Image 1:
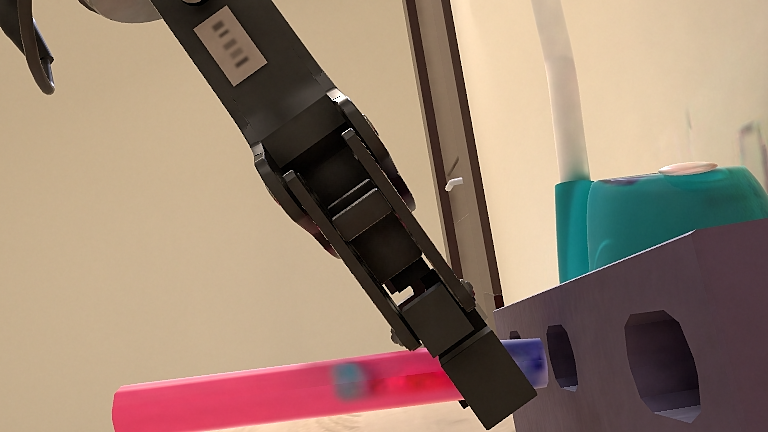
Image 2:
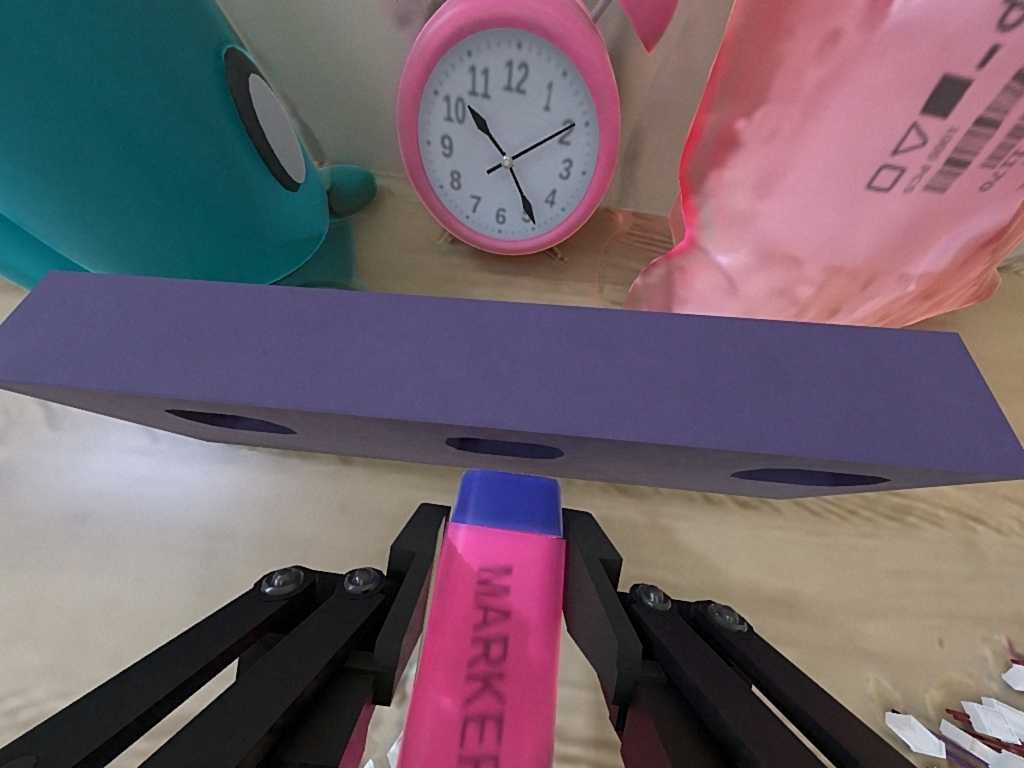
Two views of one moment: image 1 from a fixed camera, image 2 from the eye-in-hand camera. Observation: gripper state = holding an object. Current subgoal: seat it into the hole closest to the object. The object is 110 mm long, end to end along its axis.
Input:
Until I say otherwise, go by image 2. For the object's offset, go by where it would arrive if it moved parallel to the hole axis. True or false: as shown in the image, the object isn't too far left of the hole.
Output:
True
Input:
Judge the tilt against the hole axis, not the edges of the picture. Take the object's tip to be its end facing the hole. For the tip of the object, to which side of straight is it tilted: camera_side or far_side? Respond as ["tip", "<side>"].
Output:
["tip", "far_side"]
